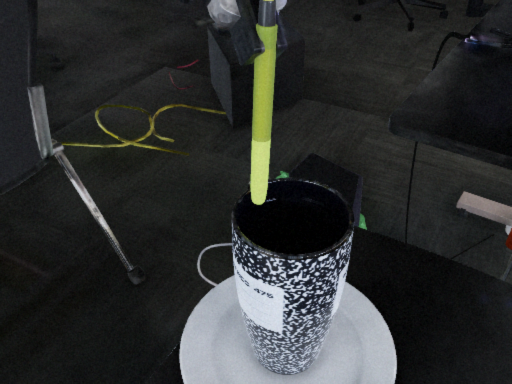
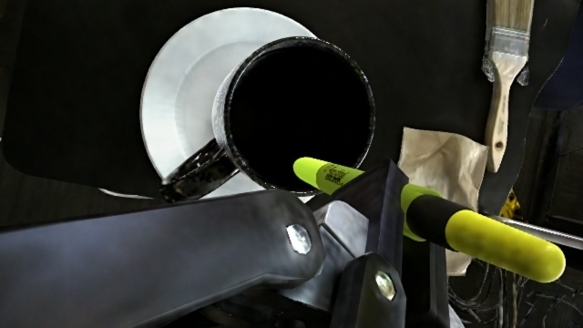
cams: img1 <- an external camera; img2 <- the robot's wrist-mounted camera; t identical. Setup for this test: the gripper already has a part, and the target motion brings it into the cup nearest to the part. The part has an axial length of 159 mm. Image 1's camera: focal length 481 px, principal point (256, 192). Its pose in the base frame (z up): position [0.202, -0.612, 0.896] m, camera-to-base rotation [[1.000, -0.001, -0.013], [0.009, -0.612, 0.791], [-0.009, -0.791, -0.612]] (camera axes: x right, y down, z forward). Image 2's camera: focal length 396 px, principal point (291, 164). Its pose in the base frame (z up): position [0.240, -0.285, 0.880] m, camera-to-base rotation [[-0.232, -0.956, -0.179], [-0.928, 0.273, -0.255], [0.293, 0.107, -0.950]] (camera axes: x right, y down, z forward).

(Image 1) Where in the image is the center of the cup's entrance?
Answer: (292, 213)
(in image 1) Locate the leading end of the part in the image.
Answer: (258, 201)
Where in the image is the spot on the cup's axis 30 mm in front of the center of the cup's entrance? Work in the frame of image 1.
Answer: (294, 178)
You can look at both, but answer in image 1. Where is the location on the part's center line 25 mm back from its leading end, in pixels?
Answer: (259, 171)
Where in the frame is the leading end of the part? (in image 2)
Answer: (301, 166)
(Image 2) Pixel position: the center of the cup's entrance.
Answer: (304, 118)
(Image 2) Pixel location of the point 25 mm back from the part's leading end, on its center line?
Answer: (313, 171)
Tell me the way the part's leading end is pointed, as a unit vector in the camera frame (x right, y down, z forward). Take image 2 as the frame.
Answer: [-0.21, -0.09, 0.97]
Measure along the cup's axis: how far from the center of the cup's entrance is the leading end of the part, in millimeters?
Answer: 3.0 mm
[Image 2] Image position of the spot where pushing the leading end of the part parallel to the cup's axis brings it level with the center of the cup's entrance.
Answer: (299, 166)
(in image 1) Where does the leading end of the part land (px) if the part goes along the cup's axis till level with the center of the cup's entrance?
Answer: (258, 204)
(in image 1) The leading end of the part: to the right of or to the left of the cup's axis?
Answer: Left
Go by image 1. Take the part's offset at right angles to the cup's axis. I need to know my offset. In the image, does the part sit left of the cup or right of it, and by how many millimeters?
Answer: Left of it, 24.5 mm
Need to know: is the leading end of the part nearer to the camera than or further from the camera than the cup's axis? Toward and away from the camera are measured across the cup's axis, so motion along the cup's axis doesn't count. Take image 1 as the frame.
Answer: Further
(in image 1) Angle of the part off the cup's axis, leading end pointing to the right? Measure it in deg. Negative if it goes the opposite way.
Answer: -2.3
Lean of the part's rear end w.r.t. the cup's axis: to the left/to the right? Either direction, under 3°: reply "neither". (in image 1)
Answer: neither
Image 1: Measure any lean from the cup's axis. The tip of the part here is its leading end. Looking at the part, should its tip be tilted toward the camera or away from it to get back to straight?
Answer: away
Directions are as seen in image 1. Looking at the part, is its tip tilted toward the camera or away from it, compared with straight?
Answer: toward
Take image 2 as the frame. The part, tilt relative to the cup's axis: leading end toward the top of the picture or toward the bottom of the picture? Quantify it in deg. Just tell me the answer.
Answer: 0.5° down
